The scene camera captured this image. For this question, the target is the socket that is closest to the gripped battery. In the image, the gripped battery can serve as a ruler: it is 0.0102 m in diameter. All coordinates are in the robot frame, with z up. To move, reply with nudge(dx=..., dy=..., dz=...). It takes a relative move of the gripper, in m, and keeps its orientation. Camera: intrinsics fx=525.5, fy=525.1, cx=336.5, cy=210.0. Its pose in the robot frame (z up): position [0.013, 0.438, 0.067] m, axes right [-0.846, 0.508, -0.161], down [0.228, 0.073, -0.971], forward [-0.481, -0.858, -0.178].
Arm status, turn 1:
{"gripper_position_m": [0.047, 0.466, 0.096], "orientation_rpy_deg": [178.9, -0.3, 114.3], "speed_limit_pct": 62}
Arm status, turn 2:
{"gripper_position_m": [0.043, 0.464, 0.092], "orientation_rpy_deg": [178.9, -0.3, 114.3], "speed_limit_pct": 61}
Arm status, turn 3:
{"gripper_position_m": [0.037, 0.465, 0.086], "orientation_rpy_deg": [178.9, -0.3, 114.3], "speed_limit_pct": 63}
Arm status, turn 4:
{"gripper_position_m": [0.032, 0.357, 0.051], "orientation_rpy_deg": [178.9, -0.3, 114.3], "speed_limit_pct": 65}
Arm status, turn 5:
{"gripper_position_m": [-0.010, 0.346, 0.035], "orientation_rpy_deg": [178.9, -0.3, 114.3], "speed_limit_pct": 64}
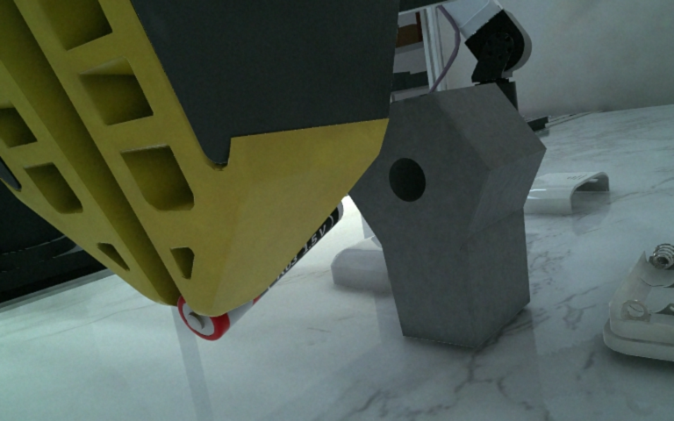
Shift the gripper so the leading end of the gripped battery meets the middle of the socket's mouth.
nudge(dx=-0.028, dy=-0.005, dz=0.000)
